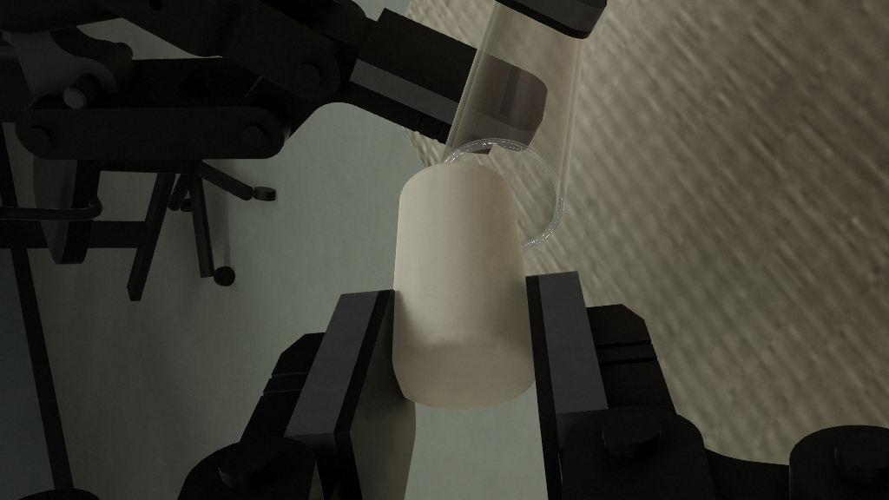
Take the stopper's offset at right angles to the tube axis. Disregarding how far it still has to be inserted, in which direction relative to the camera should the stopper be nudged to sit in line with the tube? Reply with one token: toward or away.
away
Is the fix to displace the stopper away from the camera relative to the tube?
Yes
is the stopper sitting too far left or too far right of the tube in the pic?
too far left
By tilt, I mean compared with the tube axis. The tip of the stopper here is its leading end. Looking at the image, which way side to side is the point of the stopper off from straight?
Left
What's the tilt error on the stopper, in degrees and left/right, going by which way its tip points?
14° left
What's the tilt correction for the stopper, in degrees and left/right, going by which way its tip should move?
14° right
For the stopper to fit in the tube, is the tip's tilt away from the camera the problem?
No
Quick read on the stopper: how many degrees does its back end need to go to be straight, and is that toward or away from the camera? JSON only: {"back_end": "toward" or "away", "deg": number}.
{"back_end": "toward", "deg": 17}
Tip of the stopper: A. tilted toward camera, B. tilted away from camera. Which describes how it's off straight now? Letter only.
A
